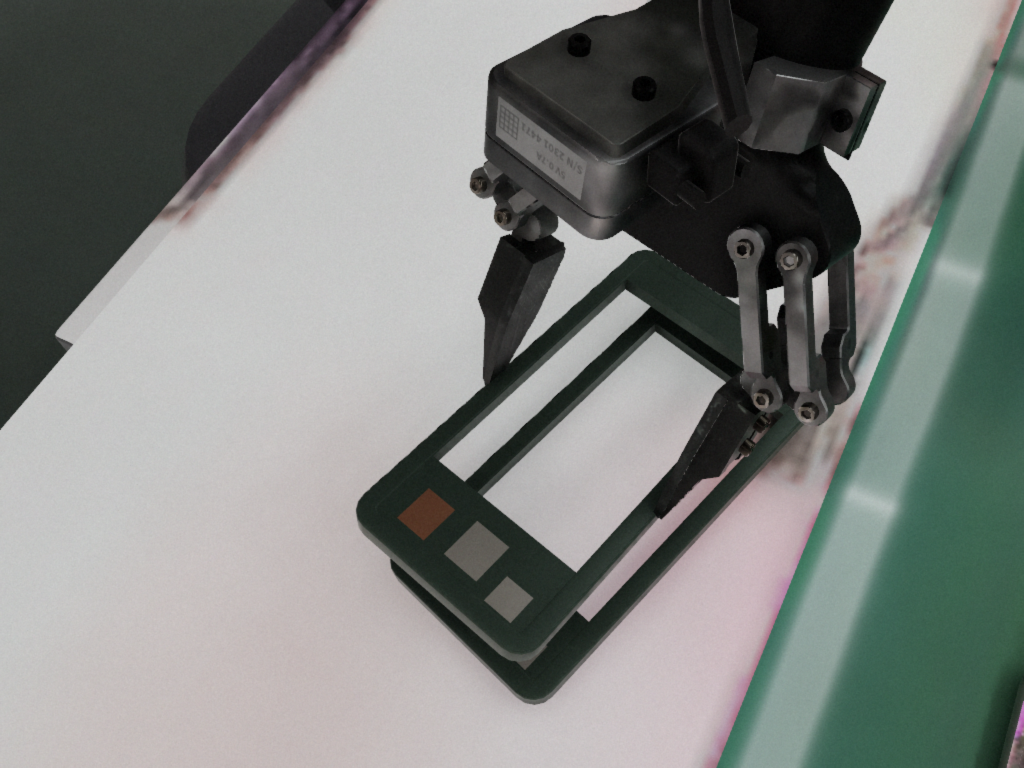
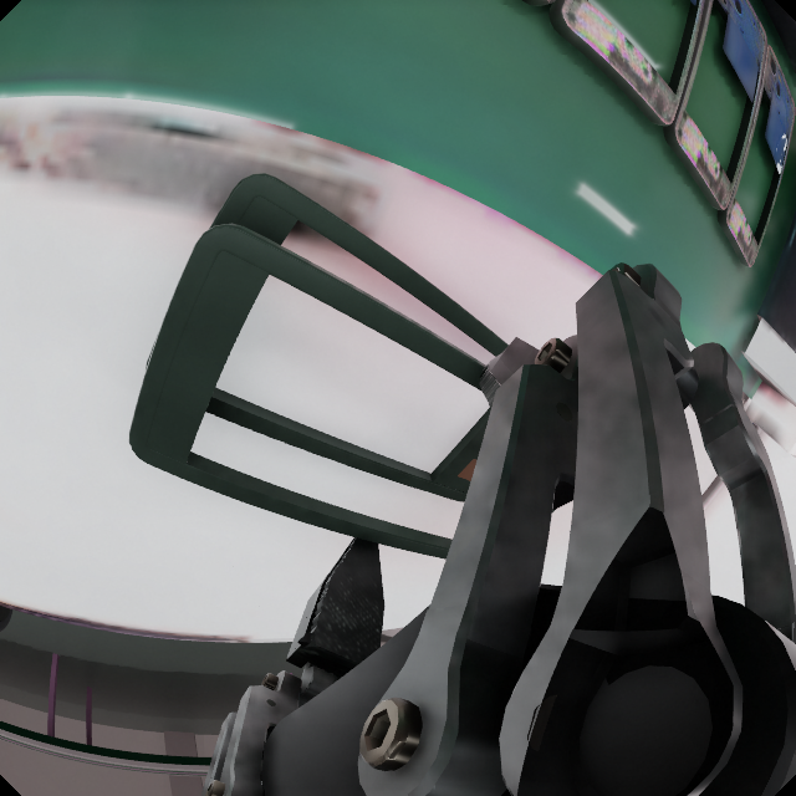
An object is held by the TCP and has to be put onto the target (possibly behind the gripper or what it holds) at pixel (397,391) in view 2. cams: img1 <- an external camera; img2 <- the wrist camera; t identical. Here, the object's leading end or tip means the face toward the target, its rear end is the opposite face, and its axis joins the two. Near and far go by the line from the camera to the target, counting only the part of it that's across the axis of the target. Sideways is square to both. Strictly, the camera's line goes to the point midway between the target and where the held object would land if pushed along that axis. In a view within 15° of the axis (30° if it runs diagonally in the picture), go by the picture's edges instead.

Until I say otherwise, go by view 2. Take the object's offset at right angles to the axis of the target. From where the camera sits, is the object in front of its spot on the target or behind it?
behind
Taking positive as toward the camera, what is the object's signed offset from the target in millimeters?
-6.2 mm
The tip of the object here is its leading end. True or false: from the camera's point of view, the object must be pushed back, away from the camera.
False
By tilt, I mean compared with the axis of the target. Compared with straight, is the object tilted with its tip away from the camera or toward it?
It's tilted with its tip away from the camera.
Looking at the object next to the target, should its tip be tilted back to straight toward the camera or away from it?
Its tip should be tilted back toward the camera.
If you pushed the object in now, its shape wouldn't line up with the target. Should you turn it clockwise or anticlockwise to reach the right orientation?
Turn it clockwise.
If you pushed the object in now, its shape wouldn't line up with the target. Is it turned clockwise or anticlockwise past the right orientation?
It's turned anticlockwise past it.
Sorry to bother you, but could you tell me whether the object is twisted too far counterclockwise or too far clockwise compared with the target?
Counterclockwise
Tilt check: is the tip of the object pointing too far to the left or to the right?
right
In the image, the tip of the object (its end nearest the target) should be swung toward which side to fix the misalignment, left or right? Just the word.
left
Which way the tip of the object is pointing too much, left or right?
It points too much to the right.
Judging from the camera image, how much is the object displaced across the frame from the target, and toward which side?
8.4 mm toward the left
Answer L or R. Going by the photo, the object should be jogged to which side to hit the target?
R
